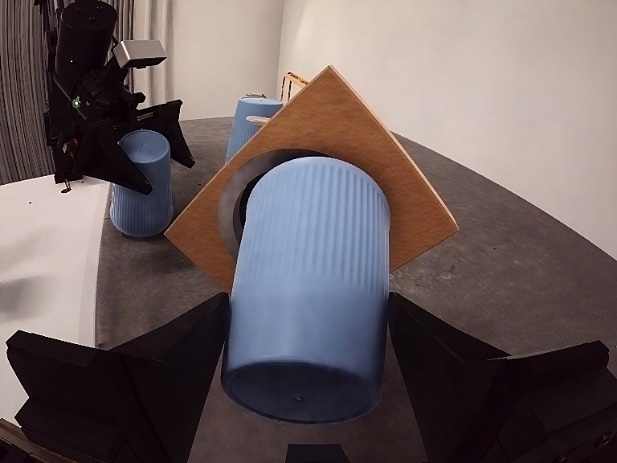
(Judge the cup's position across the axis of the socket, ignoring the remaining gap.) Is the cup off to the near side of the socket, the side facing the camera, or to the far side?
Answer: near

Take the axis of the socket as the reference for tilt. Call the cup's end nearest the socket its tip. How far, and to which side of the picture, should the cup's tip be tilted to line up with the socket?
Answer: 5.9° to the right

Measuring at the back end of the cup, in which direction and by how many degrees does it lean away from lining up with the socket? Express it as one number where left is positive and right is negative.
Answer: -5.9°

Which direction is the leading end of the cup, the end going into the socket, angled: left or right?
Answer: left

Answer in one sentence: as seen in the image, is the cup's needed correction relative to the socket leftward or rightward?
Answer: Its needed correction is leftward.

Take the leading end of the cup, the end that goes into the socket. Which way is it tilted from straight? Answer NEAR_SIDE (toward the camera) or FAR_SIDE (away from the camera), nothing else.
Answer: NEAR_SIDE

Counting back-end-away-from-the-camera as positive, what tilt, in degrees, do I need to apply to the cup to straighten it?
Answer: -3.9 degrees
